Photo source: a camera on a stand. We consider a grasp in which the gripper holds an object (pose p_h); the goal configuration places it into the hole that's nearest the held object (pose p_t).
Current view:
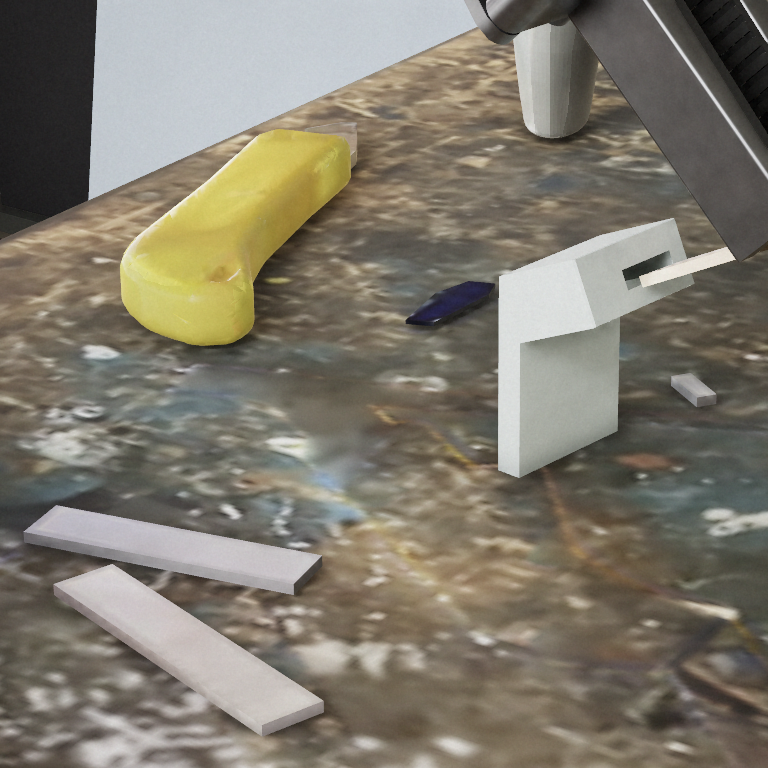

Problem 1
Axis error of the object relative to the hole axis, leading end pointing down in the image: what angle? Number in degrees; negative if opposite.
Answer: +4
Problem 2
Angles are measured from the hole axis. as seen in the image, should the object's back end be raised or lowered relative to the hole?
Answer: it should be lowered.
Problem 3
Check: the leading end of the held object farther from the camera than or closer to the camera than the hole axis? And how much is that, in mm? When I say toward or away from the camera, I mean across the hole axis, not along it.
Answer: 2 mm farther
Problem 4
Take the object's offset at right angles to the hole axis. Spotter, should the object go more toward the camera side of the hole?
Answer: Yes
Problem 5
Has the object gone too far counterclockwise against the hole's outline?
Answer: No
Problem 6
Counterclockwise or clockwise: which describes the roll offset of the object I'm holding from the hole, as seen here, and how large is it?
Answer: Clockwise, 2°.
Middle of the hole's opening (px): [648, 270]
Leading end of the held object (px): [661, 274]
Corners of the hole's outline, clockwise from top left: [621, 270], [669, 250], [675, 270], [628, 290]
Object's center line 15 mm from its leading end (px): [707, 260]
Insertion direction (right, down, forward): [-0.65, 0.13, 0.75]
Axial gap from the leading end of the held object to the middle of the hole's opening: 2 mm
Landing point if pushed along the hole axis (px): [656, 275]
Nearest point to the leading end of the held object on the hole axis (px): [654, 268]
